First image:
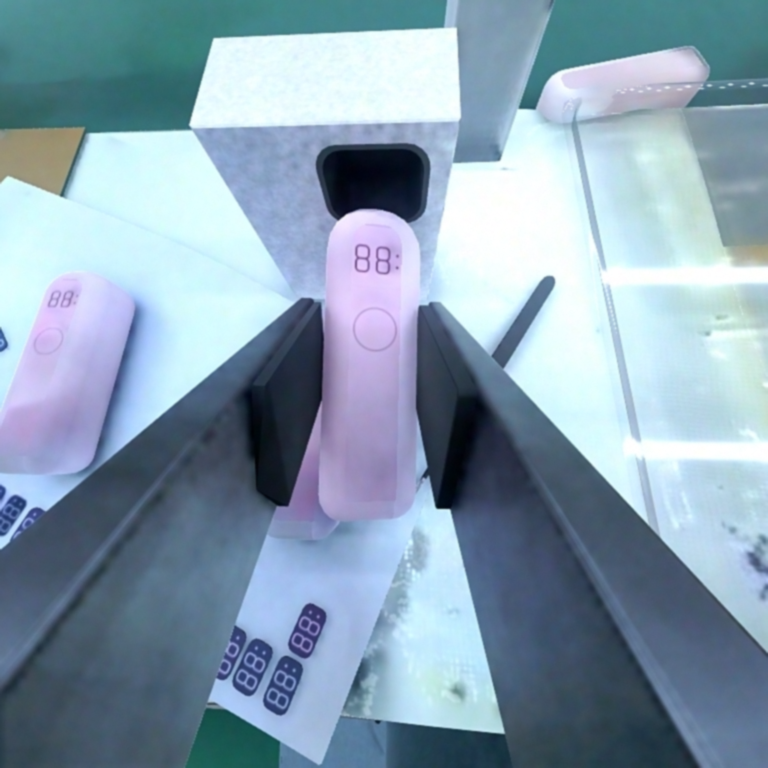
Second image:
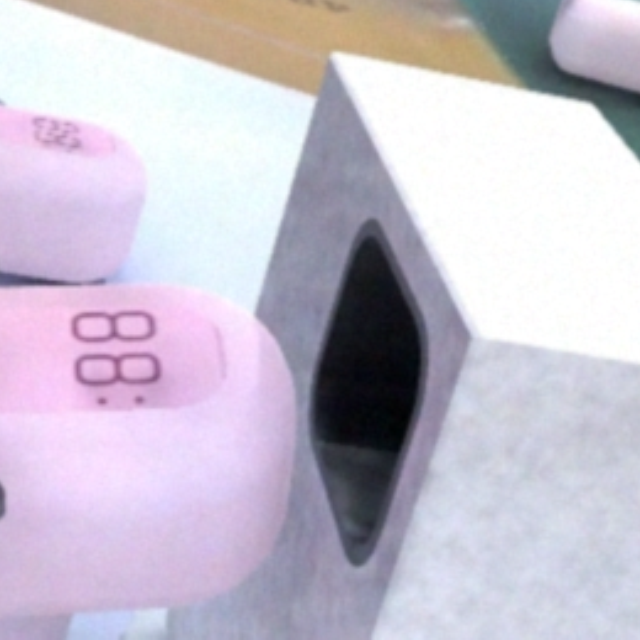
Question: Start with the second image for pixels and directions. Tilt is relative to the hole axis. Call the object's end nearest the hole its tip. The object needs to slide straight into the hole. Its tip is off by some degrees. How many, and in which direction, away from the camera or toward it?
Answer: 6 degrees, toward the camera.
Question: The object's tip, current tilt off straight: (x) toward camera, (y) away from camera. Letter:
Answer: x
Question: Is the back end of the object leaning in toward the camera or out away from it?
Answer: away
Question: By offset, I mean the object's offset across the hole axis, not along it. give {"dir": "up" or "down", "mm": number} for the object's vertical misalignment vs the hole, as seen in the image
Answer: {"dir": "down", "mm": 6.3}
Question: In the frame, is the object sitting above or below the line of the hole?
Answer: Below
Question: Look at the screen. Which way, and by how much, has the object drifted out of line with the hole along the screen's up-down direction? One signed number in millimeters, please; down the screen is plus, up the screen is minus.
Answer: +6.3 mm
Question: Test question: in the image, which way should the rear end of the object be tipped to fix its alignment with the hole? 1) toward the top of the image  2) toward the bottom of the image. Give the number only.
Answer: 1
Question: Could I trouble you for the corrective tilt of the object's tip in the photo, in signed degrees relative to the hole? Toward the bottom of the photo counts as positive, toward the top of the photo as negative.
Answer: +11°
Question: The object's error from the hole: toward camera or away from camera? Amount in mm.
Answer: Away from camera, 4.4 mm.
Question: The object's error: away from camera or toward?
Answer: Away from the camera.
